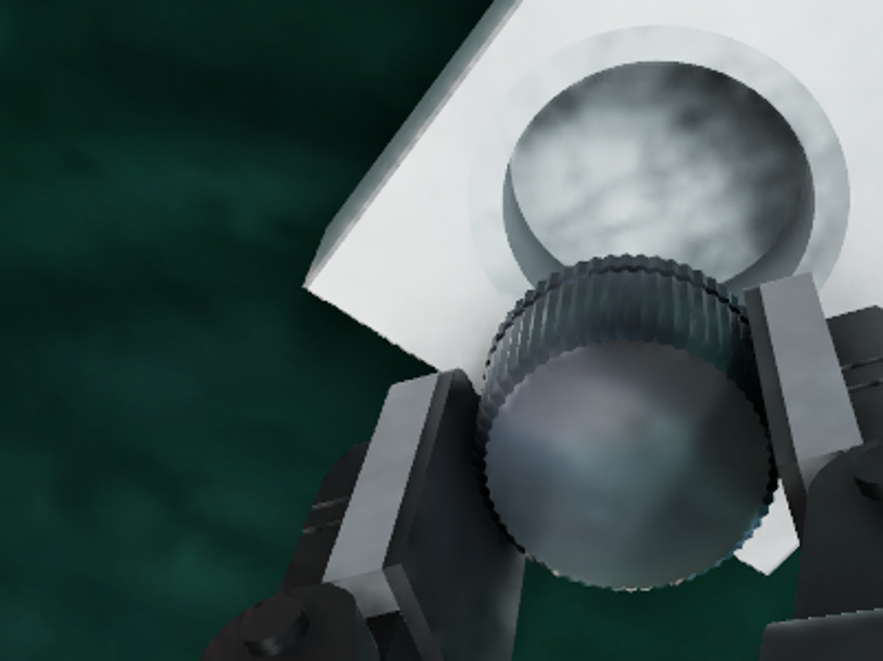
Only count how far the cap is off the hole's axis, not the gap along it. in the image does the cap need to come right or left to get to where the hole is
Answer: right
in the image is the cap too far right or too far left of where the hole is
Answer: too far left
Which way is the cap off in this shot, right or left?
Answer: It's off to the left.
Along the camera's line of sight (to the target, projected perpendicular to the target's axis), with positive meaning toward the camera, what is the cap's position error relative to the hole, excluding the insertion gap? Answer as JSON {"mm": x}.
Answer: {"mm": -18.7}
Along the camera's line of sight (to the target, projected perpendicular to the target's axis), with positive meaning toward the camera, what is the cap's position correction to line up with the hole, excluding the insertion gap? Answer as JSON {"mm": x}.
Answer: {"mm": 18.7}
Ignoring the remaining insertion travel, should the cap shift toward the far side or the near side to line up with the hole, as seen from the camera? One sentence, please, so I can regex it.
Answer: It should shift toward the near side.
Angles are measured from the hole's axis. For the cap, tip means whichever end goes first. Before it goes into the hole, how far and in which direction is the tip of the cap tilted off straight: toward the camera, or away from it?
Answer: 7° away from the camera
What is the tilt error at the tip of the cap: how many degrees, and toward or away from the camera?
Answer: 7° away from the camera
